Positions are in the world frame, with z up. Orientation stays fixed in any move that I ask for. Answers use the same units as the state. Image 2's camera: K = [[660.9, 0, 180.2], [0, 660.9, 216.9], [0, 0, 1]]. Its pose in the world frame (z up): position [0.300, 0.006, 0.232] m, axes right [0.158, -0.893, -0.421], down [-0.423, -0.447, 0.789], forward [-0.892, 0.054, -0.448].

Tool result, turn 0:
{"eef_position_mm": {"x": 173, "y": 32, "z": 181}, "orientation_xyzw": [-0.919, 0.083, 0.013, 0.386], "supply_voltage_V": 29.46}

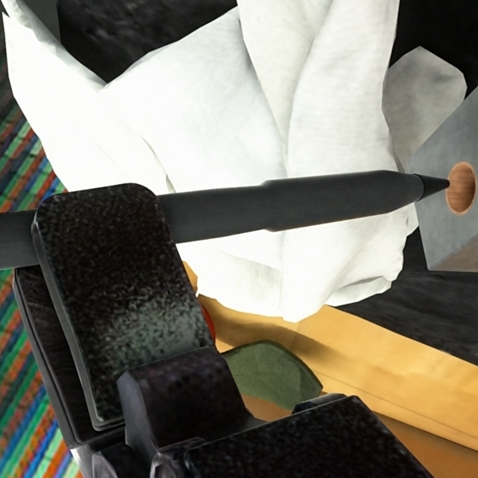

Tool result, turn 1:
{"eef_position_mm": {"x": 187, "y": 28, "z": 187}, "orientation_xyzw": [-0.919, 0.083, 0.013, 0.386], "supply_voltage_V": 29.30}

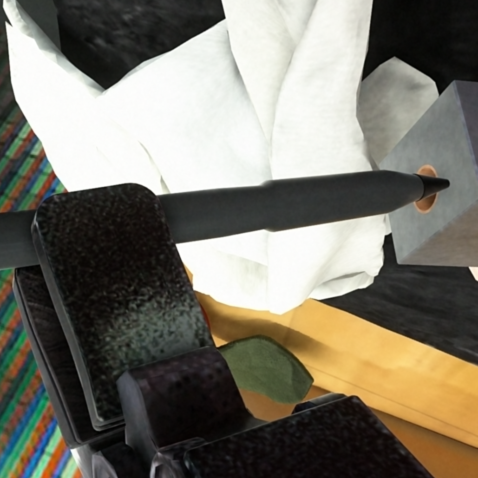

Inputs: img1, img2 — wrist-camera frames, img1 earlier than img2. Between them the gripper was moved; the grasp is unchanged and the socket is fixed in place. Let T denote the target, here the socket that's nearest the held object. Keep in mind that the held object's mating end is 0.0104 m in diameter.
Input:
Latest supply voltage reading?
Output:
29.30 V
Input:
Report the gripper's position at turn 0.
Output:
{"x": 173, "y": 32, "z": 181}
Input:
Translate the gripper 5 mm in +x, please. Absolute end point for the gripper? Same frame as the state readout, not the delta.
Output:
{"x": 192, "y": 28, "z": 187}
